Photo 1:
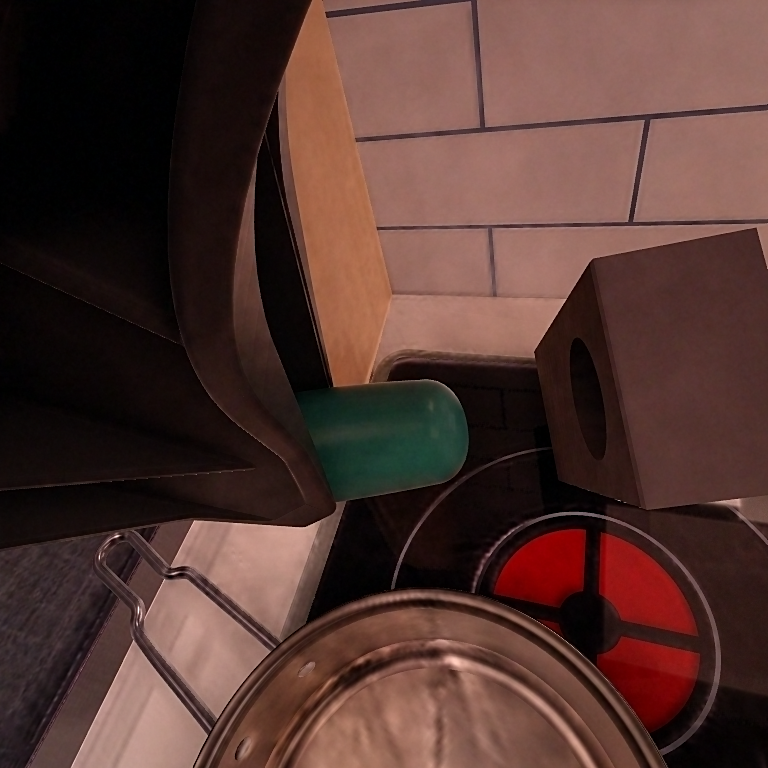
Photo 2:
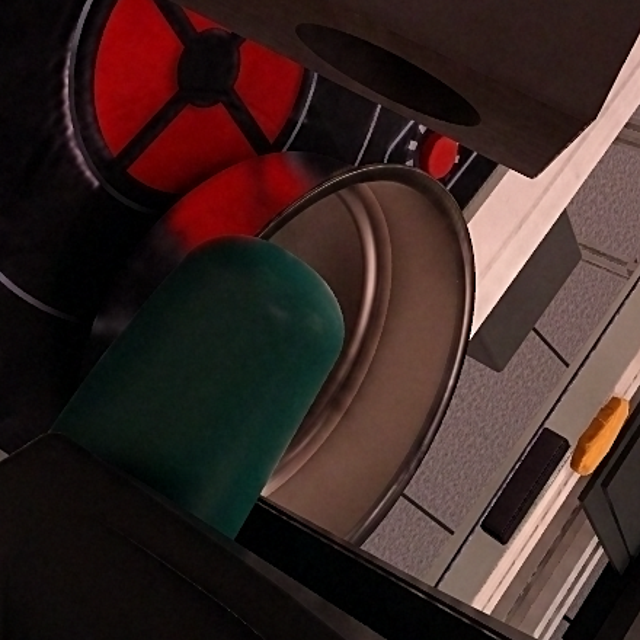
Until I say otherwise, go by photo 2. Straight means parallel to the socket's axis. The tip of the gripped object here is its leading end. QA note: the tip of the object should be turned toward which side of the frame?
Left
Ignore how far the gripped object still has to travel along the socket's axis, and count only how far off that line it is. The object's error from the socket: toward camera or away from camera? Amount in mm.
Away from camera, 2 mm.
